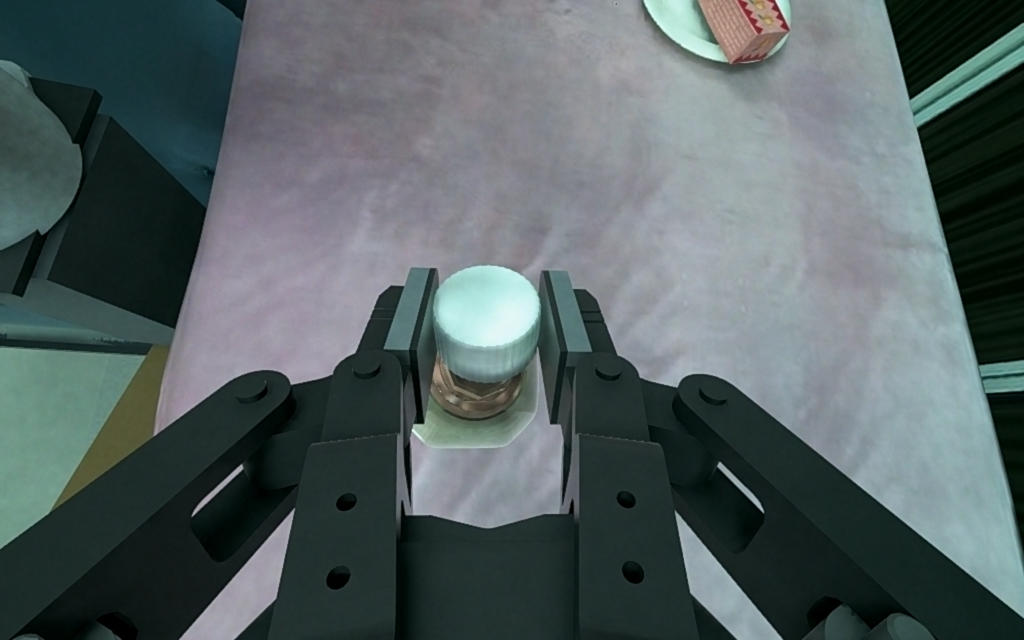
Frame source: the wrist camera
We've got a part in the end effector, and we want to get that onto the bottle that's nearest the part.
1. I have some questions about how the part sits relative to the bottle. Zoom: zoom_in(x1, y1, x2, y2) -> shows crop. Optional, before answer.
zoom_in(420, 250, 590, 420)
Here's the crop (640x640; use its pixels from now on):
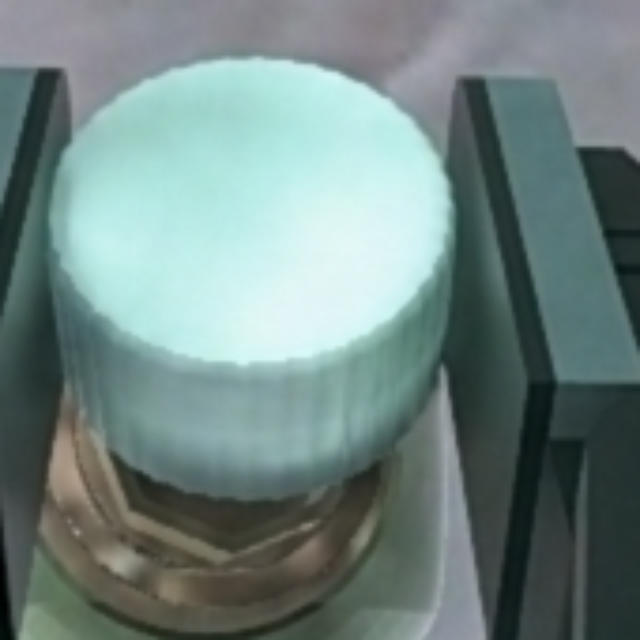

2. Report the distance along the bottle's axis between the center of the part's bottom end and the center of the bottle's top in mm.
Unclear from nearly end-on: about 10 to 25 mm. A look from the side would help.

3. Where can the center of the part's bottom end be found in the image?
(253, 336)

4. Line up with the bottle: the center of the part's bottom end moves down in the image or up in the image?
Down

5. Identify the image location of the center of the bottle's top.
(233, 409)

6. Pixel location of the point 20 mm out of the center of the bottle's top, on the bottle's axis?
(262, 366)

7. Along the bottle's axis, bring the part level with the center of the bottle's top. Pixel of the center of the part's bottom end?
(234, 369)

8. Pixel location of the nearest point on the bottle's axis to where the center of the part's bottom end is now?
(253, 380)

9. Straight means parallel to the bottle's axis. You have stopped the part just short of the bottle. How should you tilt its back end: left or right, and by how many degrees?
Right, 7°

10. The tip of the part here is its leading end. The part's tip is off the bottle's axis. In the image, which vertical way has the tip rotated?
Down

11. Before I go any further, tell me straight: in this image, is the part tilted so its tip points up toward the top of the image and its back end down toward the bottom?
No

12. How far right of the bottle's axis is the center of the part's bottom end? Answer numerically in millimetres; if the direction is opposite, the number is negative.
0
